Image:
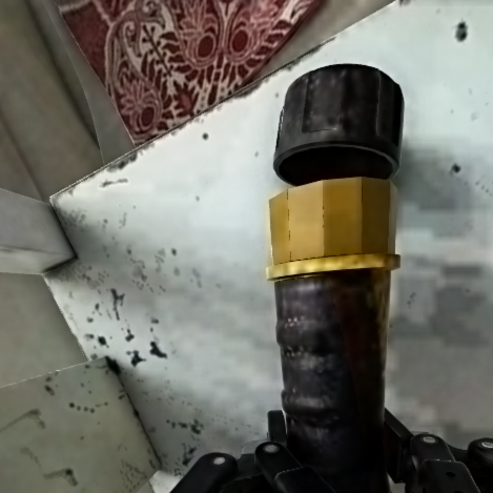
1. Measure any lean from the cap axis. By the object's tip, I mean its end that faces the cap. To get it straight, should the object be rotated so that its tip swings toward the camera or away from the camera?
Away from the camera
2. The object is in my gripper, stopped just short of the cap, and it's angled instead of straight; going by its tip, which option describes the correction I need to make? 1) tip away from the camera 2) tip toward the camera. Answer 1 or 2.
1
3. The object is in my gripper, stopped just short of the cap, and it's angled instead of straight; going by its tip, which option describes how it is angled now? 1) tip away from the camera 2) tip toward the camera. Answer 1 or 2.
2
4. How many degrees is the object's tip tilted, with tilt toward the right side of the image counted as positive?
-8°
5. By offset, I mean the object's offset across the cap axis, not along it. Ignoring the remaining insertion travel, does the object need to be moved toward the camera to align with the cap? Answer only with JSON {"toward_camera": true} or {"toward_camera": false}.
{"toward_camera": false}
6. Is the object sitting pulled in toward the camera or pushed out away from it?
Pulled in toward the camera, 25.8 mm.
